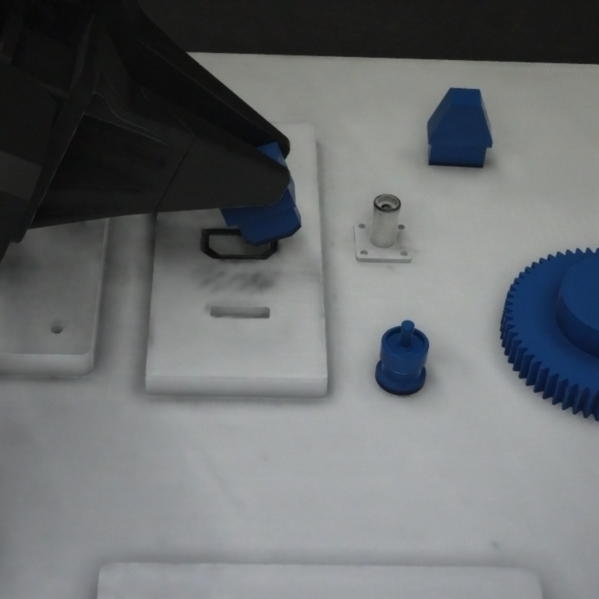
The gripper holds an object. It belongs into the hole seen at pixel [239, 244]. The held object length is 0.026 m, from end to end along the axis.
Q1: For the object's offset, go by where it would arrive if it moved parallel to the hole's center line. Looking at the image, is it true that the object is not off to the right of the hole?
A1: No
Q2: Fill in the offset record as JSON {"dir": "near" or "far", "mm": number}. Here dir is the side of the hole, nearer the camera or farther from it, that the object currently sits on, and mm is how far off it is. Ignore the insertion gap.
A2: {"dir": "near", "mm": 2.8}
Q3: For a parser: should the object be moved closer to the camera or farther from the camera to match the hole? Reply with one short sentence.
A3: It should be moved farther from the camera.
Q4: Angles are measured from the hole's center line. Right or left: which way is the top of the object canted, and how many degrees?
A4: Left, 22 degrees
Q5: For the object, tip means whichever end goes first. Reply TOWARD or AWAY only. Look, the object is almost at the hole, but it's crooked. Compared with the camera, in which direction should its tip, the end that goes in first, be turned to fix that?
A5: AWAY
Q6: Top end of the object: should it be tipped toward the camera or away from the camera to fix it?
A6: toward
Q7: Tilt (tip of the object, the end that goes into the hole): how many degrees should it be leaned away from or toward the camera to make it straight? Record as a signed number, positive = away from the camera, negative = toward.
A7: 5°
